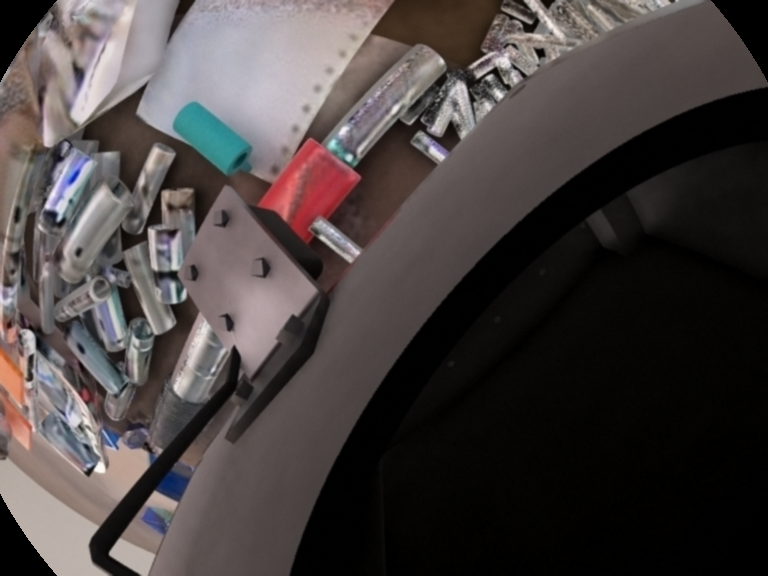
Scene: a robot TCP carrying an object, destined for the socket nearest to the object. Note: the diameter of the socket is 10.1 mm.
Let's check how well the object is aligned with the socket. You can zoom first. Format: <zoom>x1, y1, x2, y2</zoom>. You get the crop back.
<zoom>190, 100, 410, 320</zoom>
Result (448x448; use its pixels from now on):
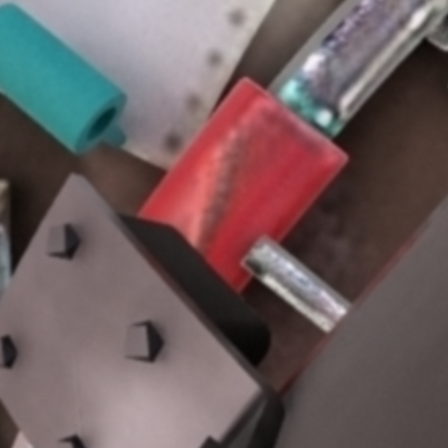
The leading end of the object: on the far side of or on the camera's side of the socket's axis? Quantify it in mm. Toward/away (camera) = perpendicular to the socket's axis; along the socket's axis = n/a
far side, 2 mm
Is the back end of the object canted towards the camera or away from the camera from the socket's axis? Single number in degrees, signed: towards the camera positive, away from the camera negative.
-0.9
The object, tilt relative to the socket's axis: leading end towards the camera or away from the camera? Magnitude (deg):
towards, 0.9 degrees
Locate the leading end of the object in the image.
(252, 248)
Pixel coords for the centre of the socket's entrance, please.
(101, 124)
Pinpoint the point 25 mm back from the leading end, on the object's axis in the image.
(333, 314)
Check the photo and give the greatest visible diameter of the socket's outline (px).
44 px
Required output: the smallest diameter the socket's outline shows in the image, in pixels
12 px
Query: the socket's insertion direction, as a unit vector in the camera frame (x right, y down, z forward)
[-0.73, -0.60, -0.33]
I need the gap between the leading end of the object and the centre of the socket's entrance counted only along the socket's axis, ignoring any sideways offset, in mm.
47 mm
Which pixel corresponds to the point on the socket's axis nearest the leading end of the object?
(251, 249)
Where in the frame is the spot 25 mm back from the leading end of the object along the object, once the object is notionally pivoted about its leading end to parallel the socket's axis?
(332, 315)
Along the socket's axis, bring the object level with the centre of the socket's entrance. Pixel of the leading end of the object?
(103, 125)
